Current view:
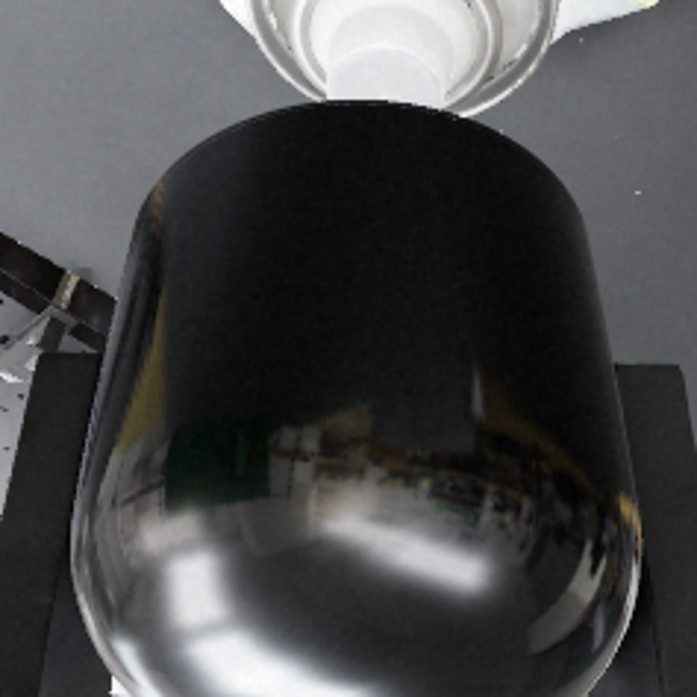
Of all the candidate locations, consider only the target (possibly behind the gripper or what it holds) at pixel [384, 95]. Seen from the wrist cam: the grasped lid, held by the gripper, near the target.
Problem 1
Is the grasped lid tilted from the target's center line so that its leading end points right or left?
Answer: left

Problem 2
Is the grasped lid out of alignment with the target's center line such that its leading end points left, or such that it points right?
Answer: left

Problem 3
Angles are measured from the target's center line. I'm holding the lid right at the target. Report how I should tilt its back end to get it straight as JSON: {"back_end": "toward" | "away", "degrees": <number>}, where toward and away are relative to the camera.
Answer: {"back_end": "away", "degrees": 2}

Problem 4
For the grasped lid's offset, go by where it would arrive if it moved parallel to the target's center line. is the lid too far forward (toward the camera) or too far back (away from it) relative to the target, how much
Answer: too far back, 2 mm

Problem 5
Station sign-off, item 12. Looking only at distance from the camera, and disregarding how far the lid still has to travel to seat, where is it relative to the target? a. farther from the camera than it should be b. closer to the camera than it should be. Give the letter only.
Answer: a

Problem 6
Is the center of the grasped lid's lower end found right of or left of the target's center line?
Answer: right

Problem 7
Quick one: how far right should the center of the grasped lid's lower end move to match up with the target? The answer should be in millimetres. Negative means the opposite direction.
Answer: -1

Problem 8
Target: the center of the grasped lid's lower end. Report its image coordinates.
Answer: x=360, y=283

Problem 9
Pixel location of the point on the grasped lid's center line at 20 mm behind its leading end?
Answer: x=357, y=432

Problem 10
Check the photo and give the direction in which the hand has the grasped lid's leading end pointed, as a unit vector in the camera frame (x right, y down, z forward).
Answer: [0.01, -0.74, 0.67]

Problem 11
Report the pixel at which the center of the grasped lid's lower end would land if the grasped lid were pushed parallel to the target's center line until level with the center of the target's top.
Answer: x=386, y=110

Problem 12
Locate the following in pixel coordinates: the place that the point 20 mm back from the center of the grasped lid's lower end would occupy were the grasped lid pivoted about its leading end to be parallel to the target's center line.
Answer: x=336, y=434
